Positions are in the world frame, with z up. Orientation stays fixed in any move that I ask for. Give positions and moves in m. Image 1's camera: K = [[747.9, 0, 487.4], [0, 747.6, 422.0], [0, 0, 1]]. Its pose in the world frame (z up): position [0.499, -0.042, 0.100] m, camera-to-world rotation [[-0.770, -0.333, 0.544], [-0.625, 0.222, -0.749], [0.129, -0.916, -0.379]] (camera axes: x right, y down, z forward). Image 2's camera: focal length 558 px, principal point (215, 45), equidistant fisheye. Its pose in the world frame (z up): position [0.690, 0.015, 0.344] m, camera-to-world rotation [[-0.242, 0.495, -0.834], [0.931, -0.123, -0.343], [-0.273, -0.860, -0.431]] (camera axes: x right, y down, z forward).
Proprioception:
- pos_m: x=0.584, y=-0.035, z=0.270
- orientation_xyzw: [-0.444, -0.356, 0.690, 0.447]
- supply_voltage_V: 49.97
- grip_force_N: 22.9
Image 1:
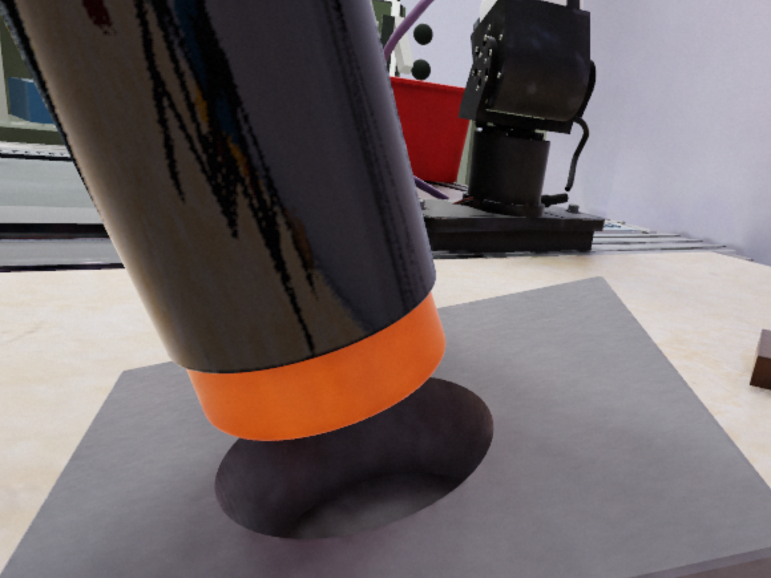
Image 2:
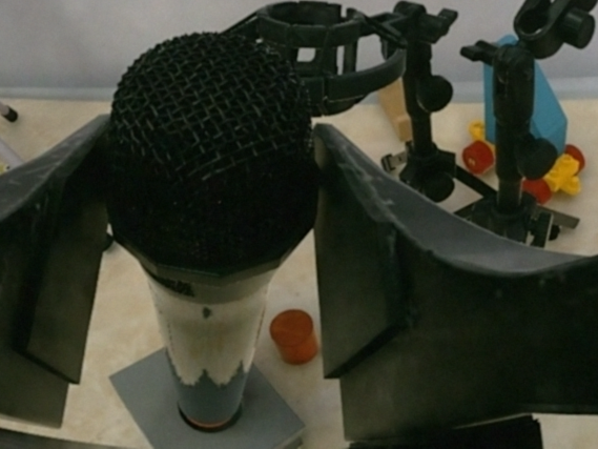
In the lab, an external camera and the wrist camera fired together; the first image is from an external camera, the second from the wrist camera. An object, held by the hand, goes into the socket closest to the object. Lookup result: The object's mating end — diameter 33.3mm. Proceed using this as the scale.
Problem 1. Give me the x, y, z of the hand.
x=0.584, y=-0.035, z=0.270

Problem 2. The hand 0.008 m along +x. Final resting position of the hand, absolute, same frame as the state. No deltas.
x=0.592, y=-0.035, z=0.270

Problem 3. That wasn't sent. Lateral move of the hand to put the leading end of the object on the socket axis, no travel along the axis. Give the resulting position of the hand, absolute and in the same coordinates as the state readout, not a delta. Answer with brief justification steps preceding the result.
Now at x=0.584, y=-0.035, z=0.270
Move by x=-0.002, y=0.000, z=0.000
x: 0.584 - 0.002 = 0.582
y: -0.035 + 0.000 = -0.035
z: 0.270 + 0.000 = 0.270
Answer: x=0.582, y=-0.035, z=0.270
